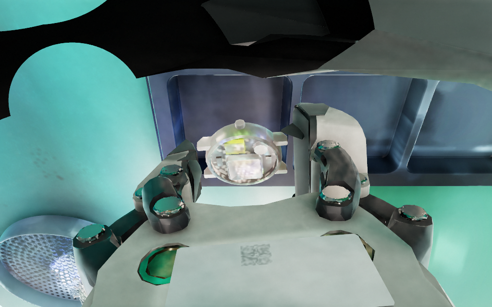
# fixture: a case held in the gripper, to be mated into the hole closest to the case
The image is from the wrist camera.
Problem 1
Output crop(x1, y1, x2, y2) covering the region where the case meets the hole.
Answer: crop(140, 0, 410, 270)
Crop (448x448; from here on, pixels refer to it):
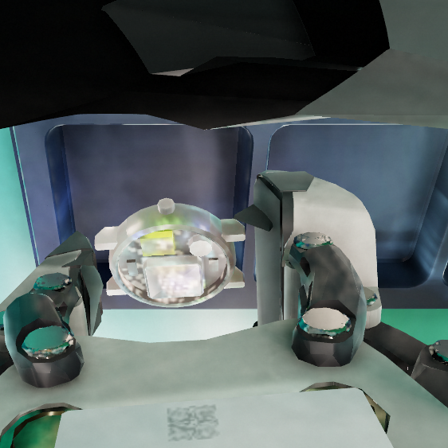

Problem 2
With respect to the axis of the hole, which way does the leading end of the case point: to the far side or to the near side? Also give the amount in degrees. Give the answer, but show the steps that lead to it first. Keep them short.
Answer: If it were straight, the case would be seen about 37° from end-on
It's seen about 45° from end-on
Its rear end leans 45 - 37 = 8° to the far side, so its leading end points to the near side
So: near side, 8°

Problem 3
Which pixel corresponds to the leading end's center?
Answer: [172, 245]

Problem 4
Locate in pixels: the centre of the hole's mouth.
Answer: [151, 214]

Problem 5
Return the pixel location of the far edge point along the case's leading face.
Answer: [170, 284]

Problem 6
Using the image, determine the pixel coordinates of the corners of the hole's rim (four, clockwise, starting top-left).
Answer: [43, 124], [254, 124], [239, 287], [67, 287]

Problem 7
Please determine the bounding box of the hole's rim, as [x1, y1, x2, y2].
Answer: [43, 124, 254, 287]

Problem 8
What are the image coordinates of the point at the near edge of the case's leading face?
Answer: [174, 200]

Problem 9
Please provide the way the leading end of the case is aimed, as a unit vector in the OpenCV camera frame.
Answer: [-0.01, -0.72, 0.69]

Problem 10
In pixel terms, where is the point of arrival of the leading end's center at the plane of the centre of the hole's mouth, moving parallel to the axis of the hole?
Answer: [172, 214]
